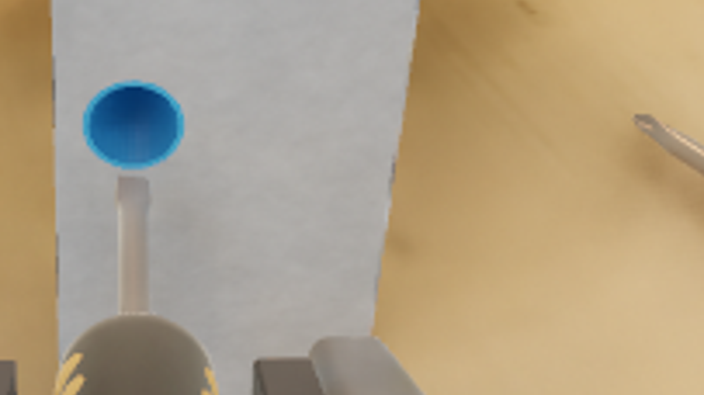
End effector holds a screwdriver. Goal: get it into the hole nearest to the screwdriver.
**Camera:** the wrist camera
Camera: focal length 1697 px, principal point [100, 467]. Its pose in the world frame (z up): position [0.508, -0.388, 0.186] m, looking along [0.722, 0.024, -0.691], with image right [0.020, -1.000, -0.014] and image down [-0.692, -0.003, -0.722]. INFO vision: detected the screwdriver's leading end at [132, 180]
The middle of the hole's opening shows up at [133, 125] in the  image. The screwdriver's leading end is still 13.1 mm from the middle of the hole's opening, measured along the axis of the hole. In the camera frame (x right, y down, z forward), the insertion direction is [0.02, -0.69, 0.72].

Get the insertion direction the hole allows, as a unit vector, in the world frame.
[1.00, 0.00, 0.00]
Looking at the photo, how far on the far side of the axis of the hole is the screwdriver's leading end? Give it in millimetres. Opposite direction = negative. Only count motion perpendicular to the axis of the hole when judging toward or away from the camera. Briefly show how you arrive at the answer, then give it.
Leading end at [132, 180], hole at [133, 125]
Gap along the axis ≈ 13.1 mm
Pushed straight in, it lands at [133, 110]
Its miss has a component of 15.8 px nearer to the camera
Scale that way ≈ 8.04 px/mm
Offset = 15.8 / 8.04 = 2.0 mm
Final answer: -2.0
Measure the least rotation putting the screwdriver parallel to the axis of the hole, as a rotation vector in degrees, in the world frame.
[0, -11, -1]
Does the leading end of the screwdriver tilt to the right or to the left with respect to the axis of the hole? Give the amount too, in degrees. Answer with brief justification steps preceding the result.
Leading end at [132, 180]
30 mm back along its center line: [136, 315]
If it were straight, that would be at [130, 372]
The difference has a component of 4.5 px to the right
At about 11.42 px/mm, that's 4.5 / 11.42 = 0.4 mm
Its rear end leans asin(0.4 / 30) = 1° that way, so its leading end points to the left
Final answer: Left, 1°
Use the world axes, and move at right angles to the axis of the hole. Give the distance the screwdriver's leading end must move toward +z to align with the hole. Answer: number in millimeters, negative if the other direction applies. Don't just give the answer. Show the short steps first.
Move to the right ≈ 0.0 mm, along [0.00, -1.00, -0.01]
Move further from the camera ≈ 2.0 mm, along [0.00, 0.01, -1.00]
z: 0.0 × -0.01 + 2.0 × -1.0 = -2.0 mm
Final answer: -2.0
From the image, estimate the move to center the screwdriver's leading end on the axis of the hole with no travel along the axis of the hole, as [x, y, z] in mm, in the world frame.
[0.0, 0.0, -2.0]
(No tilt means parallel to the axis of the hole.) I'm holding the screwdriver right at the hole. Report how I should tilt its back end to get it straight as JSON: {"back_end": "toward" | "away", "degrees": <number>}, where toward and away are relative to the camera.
{"back_end": "away", "degrees": 11}
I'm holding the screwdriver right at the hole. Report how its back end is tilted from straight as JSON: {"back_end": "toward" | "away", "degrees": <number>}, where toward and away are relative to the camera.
{"back_end": "toward", "degrees": 11}
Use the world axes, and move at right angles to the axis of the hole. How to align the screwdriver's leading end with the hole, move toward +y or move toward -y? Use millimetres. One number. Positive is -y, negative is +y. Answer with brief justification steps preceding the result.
Move to the right ≈ 0.0 mm, along [0.00, -1.00, -0.01]
Move further from the camera ≈ 2.0 mm, along [0.00, 0.01, -1.00]
y: 0.0 × -1.0 + 2.0 × 0.01 = 0.0 mm
Final answer: 0.0
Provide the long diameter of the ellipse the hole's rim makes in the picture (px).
90 px
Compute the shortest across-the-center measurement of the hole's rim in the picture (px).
77 px
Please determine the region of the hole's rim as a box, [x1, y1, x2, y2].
[88, 86, 178, 164]
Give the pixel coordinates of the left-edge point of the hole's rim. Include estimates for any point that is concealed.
[88, 125]
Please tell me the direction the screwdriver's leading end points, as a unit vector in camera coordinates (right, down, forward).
[0.01, -0.53, 0.85]
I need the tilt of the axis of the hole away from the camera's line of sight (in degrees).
32°
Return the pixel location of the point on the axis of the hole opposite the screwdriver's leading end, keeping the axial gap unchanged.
[132, 196]
